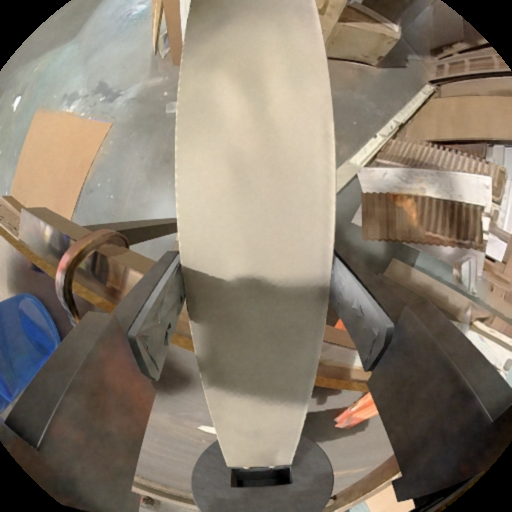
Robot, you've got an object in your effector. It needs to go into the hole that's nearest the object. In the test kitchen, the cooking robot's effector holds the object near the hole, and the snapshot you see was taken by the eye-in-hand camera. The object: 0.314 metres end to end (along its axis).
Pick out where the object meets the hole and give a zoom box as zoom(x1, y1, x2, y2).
zoom(160, 240, 410, 490)
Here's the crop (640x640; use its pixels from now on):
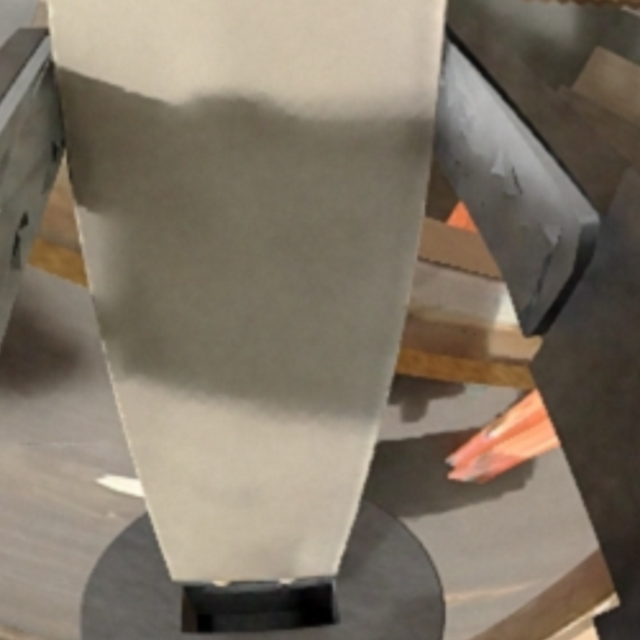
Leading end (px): (254, 574)
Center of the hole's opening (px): (258, 607)
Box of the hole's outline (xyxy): [180, 576, 340, 633]
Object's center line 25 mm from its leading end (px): (253, 547)
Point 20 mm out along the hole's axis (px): (253, 587)
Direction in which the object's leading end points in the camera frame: [0.01, 0.96, 0.26]
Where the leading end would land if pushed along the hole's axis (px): (259, 595)
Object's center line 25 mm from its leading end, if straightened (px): (246, 542)
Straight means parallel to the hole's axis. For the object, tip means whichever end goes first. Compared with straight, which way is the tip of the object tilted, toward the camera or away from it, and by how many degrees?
Away from the camera, 5°
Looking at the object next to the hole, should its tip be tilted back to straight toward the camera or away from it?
Its tip should be tilted back toward the camera.
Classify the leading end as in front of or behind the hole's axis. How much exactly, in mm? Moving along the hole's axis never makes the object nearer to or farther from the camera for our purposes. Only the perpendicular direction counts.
5.0 mm behind
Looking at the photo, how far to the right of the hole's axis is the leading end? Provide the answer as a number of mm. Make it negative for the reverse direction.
1.1
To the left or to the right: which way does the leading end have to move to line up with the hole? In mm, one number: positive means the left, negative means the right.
1.1
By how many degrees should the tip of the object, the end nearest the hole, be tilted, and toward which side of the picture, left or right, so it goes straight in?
4° to the right
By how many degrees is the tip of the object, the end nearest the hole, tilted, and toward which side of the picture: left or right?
4° to the left
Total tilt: 6 degrees
